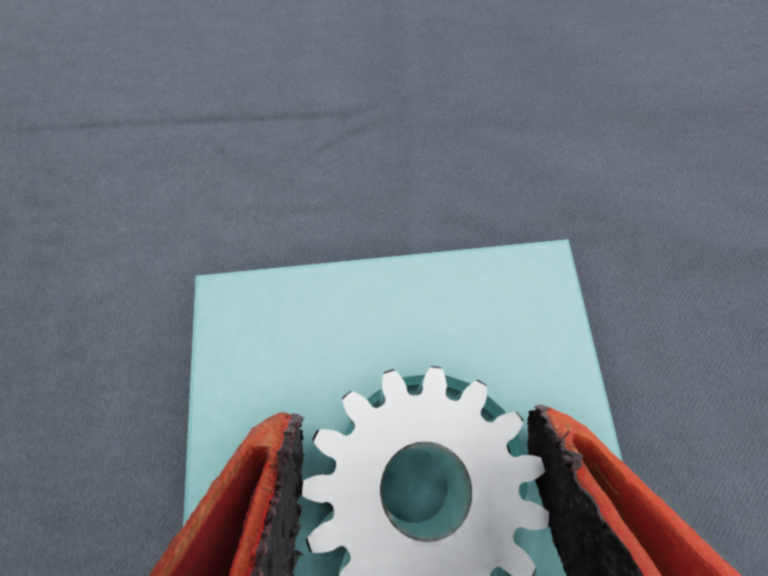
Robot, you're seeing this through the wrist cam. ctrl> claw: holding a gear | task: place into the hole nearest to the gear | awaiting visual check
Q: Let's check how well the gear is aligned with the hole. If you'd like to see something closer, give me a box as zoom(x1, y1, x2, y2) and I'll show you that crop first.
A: zoom(220, 216, 580, 576)
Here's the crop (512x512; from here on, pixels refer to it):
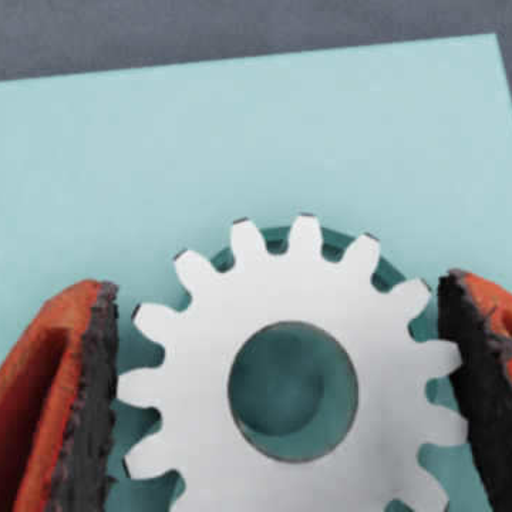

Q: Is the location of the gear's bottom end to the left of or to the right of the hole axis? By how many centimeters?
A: Left, 0.44 cm

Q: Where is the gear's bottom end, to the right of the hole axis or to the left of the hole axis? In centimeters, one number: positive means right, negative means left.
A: -0.44

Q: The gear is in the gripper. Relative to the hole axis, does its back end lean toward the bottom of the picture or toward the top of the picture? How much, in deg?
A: Up, 1°

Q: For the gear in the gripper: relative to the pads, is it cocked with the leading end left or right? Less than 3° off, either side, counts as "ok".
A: ok

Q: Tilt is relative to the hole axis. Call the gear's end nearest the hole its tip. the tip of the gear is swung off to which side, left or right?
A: left

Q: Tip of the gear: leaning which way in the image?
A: Left

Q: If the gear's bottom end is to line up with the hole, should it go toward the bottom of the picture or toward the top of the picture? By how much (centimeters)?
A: Up, 0.34 cm

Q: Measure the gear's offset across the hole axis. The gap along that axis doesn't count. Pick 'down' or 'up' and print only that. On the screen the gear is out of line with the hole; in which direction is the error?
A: down

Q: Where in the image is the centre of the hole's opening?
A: [301, 358]

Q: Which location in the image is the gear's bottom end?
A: [275, 382]

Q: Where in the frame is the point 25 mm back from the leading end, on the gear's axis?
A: [292, 389]

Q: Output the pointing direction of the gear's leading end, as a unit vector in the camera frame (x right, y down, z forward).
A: [-0.03, 0.35, 0.94]

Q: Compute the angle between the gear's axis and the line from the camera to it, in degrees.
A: 5°

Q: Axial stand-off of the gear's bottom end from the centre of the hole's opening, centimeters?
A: Unclear from nearly end-on: roughly 0.10 to 1.40 cm. A look from the side would help.

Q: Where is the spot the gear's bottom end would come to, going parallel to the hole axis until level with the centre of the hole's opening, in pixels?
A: [274, 381]

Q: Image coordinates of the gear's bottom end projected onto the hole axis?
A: [302, 358]
